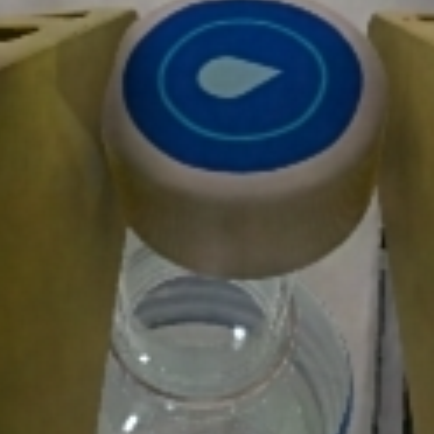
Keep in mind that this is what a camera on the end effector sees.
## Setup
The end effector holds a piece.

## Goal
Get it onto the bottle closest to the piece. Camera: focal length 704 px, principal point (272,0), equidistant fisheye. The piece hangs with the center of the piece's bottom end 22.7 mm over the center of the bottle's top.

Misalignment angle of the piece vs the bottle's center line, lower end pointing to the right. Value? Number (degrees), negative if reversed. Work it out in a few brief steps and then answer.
Lower end at (243,164)
10 mm back along its center line: (242,108)
If it were straight, that would be at (249,107)
The difference has a component of 6.9 px to the left
At about 9.39 px/mm, that's 6.9 / 9.39 = 0.7 mm
Its upper end leans asin(0.7 / 10) = 4° that way, so its lower end points to the right
Answer: 4

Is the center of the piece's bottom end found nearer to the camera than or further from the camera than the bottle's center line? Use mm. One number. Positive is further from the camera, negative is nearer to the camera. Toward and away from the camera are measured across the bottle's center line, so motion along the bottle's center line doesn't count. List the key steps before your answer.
Lower end at (243,164), bottle at (200,271)
Gap along the axis ≈ 22.7 mm
Pushed straight on, it lands at (233,258)
Its miss has a component of 15.3 px further from the camera
Scale that way ≈ 6.09 px/mm
Offset = 15.3 / 6.09 = 2.5 mm
Answer: 2.5
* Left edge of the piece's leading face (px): (113,158)
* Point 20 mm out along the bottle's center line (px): (203,191)
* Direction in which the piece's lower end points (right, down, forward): [-0.02, 0.76, 0.65]
